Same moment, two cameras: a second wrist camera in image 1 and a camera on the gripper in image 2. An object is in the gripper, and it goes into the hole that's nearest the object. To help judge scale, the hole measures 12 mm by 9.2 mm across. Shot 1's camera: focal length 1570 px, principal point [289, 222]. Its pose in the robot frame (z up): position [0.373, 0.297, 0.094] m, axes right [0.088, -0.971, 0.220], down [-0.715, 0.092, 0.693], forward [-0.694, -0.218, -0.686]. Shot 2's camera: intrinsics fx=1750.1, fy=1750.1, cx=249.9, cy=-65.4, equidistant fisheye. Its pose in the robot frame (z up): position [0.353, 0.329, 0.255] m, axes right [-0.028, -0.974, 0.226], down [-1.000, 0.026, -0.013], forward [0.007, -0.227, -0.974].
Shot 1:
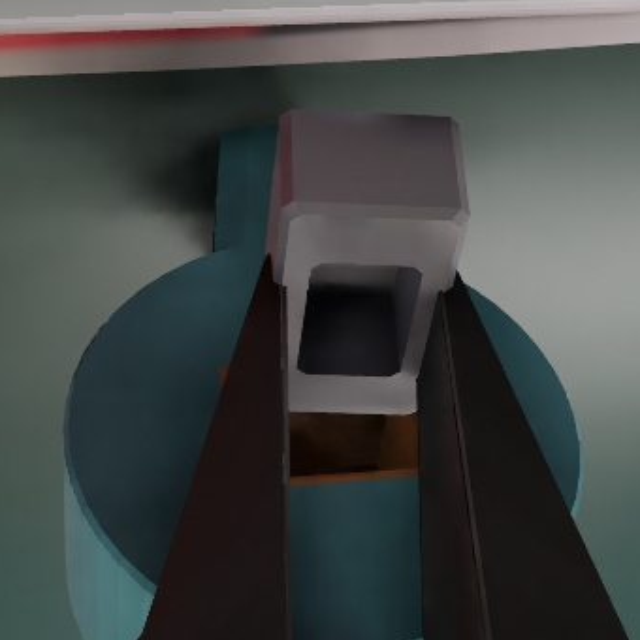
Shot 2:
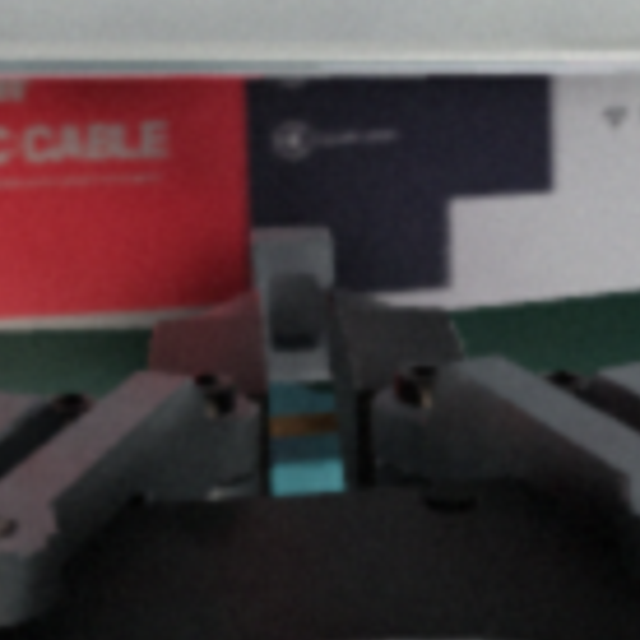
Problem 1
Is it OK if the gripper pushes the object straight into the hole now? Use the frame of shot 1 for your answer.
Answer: No. Swing the object's tail end 4 degrees away from the viewer, pivoting on its leading end. Turn it 7 degrees anticlockwise, as seen from its tail end. Move the object 1.9 mm away from the viewer. Then guide it straight in.
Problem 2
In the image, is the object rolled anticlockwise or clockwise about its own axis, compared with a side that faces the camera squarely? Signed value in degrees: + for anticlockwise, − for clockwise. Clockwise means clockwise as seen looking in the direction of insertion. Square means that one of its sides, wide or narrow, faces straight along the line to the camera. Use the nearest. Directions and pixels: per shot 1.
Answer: 10
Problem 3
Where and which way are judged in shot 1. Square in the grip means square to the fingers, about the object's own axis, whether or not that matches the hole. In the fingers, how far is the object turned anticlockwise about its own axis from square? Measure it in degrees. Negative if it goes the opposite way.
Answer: 1
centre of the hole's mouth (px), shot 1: [326, 420]
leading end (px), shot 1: [337, 368]
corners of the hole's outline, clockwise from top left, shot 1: [232, 374], [397, 364], [424, 467], [249, 480]
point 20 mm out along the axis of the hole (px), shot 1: [360, 212]
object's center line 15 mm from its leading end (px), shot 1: [364, 215]
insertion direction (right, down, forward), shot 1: [-0.09, 0.71, 0.69]
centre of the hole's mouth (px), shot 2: [296, 424]
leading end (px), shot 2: [294, 374]
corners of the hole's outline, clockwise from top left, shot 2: [247, 419], [332, 413], [346, 430], [258, 437]
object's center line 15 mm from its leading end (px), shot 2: [291, 267]
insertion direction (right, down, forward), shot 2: [0.03, 1.00, -0.01]
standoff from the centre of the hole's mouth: 7.7 mm
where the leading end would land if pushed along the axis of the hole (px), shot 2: [295, 428]
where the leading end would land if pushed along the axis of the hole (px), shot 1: [325, 441]
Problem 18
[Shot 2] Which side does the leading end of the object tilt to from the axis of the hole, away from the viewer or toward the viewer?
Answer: away
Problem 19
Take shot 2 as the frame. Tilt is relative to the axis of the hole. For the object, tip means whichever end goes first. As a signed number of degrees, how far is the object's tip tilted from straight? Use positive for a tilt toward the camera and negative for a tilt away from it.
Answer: -4°
